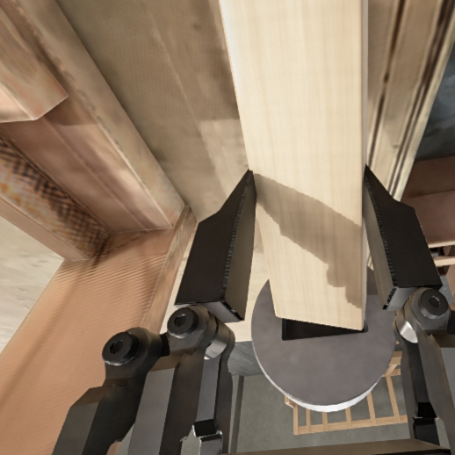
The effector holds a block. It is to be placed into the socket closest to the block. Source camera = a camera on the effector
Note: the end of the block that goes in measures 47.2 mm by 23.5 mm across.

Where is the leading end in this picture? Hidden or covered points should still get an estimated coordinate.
x=322, y=307
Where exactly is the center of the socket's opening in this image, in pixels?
x=323, y=313
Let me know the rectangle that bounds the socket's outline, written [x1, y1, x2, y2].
[281, 288, 369, 341]
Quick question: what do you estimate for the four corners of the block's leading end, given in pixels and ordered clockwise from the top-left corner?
x=290, y=287, x=366, y=297, x=362, y=331, x=275, y=317
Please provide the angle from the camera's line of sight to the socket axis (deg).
19°
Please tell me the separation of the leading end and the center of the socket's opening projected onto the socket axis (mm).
9.7 mm
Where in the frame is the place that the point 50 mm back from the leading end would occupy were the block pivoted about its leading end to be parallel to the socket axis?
x=317, y=262
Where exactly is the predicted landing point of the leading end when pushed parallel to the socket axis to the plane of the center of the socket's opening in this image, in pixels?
x=323, y=313
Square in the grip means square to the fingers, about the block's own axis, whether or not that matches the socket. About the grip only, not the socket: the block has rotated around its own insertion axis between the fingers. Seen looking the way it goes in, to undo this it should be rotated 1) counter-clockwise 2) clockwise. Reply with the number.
1
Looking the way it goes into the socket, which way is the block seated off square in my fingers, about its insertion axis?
Clockwise
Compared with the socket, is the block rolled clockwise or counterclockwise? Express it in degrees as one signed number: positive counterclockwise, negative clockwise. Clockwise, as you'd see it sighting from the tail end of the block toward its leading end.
-17
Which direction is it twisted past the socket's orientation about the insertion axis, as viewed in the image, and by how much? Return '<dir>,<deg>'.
clockwise,17
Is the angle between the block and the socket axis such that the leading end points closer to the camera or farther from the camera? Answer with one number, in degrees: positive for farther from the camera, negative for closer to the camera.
-24
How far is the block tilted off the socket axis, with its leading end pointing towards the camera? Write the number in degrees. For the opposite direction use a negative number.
24
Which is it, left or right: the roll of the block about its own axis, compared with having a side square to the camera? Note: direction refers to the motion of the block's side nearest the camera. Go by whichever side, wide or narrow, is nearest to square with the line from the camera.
Left
